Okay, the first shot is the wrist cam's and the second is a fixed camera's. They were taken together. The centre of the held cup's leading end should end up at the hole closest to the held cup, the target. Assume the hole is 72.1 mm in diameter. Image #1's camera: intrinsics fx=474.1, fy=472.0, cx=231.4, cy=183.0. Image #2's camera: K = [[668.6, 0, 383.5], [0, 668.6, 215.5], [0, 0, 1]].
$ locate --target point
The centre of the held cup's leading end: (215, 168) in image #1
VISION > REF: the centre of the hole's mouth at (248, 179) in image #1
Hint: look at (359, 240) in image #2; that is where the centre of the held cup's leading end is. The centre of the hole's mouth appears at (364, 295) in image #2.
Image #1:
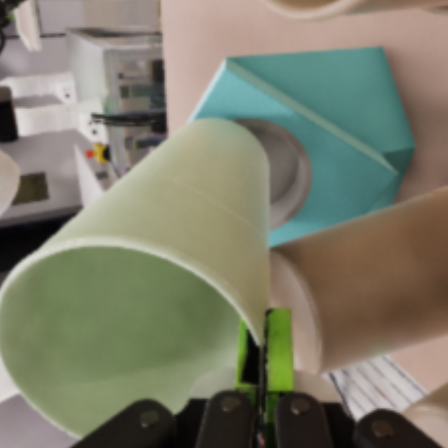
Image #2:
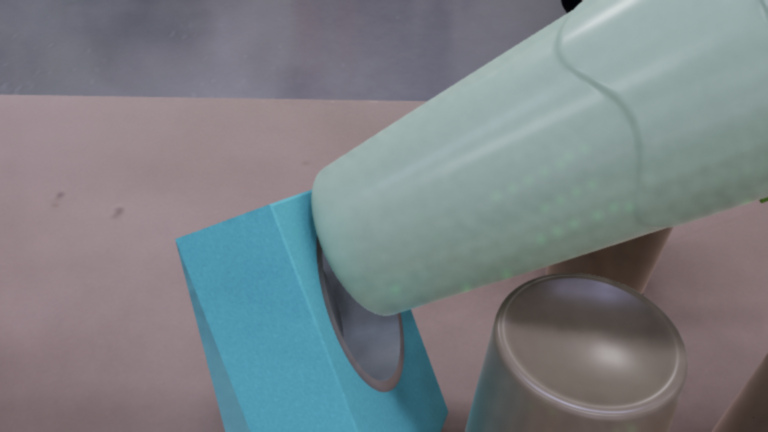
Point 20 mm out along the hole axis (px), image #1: (249, 192)
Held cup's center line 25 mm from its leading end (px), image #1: (207, 185)
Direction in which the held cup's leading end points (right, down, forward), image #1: [0.14, -0.41, 0.90]
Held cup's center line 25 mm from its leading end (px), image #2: (410, 216)
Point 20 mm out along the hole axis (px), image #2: (407, 282)
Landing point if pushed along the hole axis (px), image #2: (344, 245)
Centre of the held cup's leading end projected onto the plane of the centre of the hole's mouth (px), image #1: (215, 164)
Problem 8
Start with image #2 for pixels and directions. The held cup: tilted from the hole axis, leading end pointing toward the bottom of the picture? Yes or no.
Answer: Yes
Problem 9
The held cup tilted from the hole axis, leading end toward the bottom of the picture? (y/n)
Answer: Yes
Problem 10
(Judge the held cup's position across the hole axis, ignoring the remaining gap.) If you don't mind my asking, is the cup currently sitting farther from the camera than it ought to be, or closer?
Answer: closer
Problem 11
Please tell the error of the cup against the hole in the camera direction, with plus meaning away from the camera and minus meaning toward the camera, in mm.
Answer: -5 mm
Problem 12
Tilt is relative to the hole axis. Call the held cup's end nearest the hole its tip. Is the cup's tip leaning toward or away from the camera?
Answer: It's leaning away from the camera.
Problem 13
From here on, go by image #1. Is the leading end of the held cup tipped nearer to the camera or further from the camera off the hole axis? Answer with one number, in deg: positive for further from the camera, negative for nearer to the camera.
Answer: -1
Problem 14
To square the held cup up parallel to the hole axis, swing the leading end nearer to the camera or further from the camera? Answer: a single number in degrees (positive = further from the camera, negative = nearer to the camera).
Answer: +1
